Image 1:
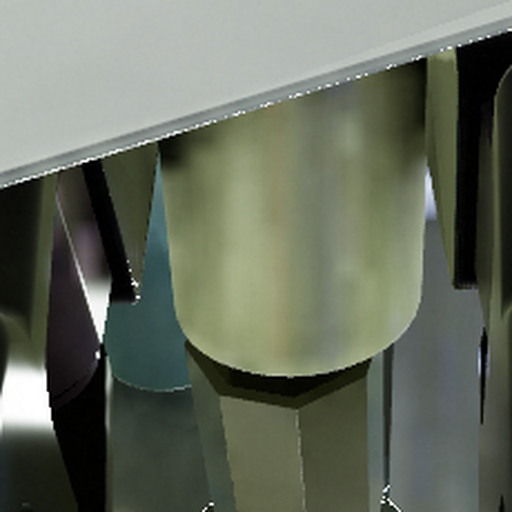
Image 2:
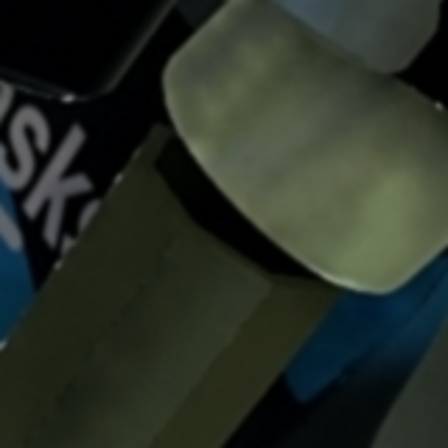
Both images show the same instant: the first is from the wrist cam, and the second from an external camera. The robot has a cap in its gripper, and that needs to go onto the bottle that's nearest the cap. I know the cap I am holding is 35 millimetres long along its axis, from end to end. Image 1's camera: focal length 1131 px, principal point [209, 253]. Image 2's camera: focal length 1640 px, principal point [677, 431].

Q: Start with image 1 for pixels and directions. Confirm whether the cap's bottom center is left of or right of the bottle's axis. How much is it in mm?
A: right, 1.7 mm

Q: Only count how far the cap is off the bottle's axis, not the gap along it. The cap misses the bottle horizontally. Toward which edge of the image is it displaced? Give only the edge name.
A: right

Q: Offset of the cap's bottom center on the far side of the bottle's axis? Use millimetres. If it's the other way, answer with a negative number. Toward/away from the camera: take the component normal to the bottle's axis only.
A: 0.1

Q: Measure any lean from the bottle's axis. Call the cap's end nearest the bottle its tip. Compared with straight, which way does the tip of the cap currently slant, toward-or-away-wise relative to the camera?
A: Toward the camera

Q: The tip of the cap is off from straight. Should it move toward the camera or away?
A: away
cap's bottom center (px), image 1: [297, 302]
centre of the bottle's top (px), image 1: [283, 332]
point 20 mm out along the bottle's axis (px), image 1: [269, 184]
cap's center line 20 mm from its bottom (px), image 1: [287, 128]
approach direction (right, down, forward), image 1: [0.11, 0.73, 0.67]
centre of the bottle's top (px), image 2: [248, 208]
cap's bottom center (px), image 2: [280, 182]
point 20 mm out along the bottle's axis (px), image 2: [387, 20]
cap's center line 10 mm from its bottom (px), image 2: [365, 99]
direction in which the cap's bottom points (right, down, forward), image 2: [-0.74, 0.62, 0.26]
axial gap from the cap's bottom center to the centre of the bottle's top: 4.1 mm
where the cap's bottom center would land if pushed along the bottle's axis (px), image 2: [252, 220]
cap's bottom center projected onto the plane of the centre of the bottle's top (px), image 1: [299, 330]

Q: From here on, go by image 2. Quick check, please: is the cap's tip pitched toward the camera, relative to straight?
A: Yes

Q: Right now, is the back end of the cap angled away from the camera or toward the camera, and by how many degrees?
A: Away from the camera, 3 degrees

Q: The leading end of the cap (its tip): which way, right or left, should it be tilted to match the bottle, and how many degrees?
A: Right, 8°

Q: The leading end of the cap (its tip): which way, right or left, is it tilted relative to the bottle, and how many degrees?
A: Left, 8°

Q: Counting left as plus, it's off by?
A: -0.8 mm

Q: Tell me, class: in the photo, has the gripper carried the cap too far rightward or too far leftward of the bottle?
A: It has carried it too far rightward.
